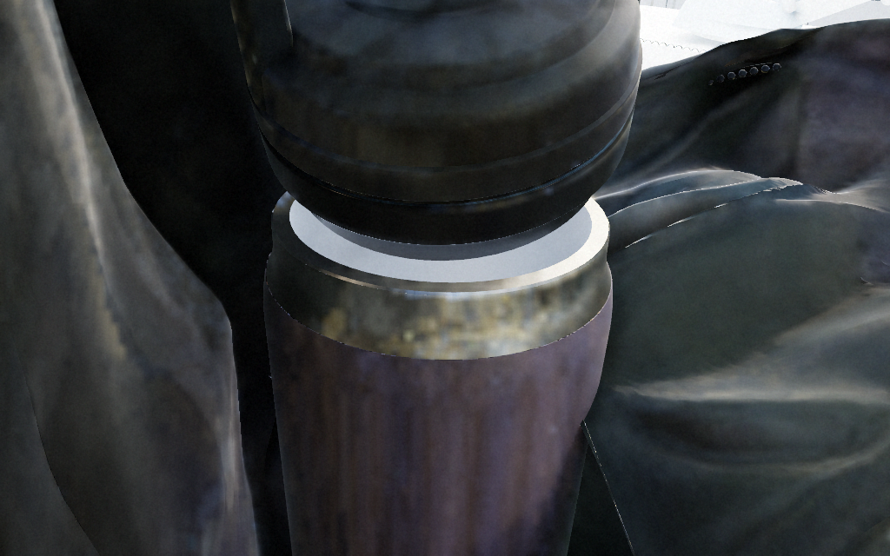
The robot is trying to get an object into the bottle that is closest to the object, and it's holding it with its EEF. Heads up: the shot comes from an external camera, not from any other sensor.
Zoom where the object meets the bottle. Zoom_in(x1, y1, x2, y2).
zoom_in(210, 0, 740, 530)
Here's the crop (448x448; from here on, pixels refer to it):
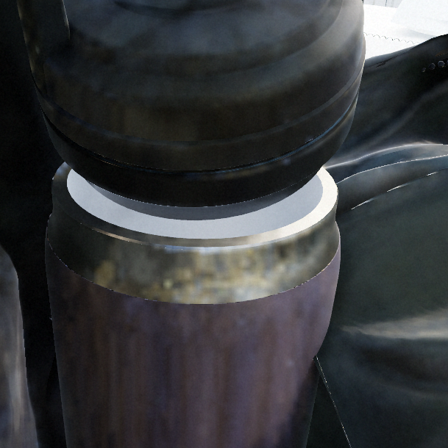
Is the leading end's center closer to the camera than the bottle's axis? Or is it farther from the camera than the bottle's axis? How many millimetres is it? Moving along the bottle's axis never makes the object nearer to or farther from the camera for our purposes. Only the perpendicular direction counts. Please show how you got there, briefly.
Leading end at [200, 122], bottle at [195, 176]
Gap along the axis ≈ 15.5 mm
Pushed straight in, it lands at [198, 176]
Its miss has a component of 0.2 px farther from the camera
Scale that way ≈ 1.44 px/mm
Offset = 0.2 / 1.44 = 0.1 mm
Answer: Farther, 0.1 mm
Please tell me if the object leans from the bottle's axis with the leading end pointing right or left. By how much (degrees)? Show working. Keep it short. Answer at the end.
Leading end at [200, 122]
30 mm back along its center line: [194, 16]
If it were straight, that would be at [205, 1]
The difference has a component of 9.7 px left
At about 4.32 px/mm, that's 9.7 / 4.32 = 2.2 mm
Its tail end leans asin(2.2 / 30) = 4° that way, so its leading end points right
Answer: Right, 4°
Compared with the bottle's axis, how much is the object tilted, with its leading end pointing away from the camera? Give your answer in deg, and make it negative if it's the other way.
20
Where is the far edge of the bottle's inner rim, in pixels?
[197, 134]
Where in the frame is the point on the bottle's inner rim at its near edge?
[192, 239]
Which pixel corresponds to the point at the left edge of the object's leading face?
[71, 125]
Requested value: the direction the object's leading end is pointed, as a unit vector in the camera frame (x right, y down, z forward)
[0.04, 0.64, 0.76]
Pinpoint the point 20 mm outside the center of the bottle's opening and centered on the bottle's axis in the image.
[198, 106]
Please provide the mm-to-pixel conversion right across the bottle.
3.6
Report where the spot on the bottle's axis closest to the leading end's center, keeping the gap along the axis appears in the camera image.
[197, 122]
